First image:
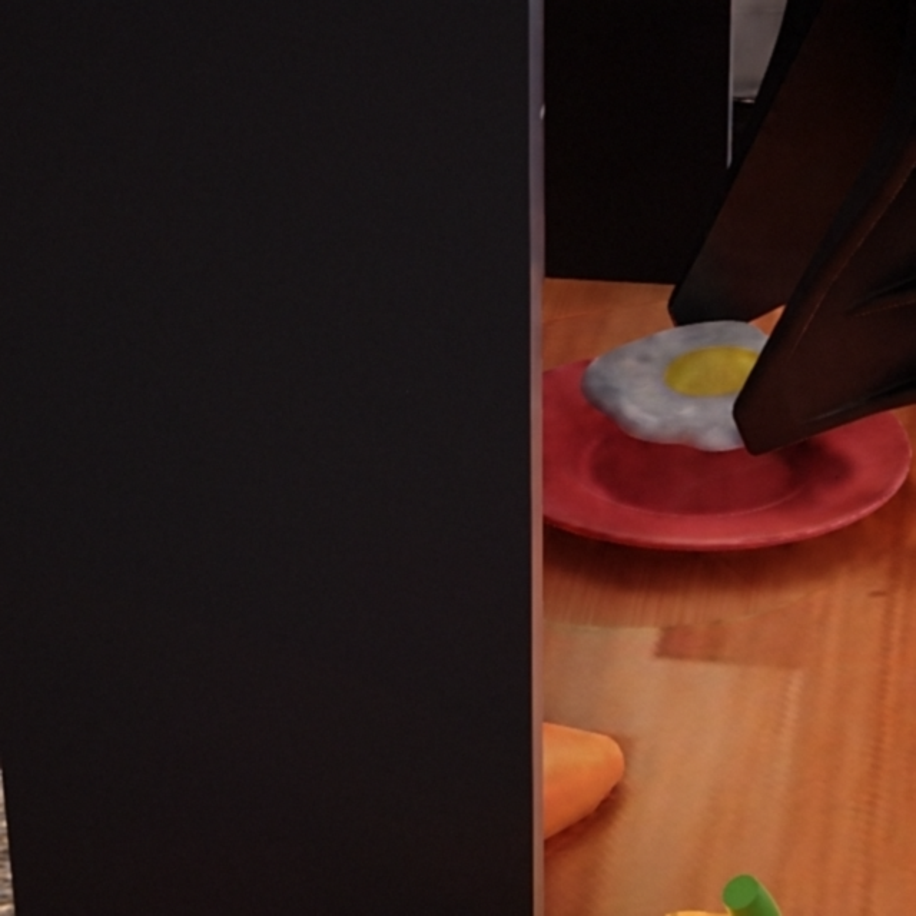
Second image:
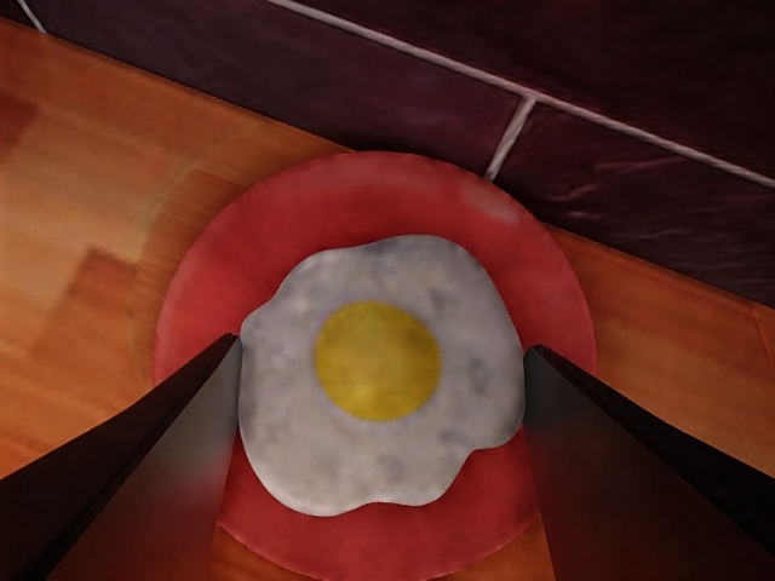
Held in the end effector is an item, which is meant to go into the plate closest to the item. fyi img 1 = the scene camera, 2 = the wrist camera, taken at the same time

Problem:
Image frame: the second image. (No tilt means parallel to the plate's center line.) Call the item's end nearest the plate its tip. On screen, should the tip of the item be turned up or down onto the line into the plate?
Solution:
up

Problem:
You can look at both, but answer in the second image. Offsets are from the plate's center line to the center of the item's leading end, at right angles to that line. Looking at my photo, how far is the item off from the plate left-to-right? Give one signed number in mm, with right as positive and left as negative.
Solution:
-2 mm

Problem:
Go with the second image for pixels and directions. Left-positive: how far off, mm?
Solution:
2 mm

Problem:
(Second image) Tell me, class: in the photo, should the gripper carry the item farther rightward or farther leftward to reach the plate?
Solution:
It should carry it farther rightward.

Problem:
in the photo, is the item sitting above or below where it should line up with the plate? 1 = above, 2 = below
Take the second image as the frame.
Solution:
2

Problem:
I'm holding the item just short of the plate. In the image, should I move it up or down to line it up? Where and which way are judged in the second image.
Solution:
up
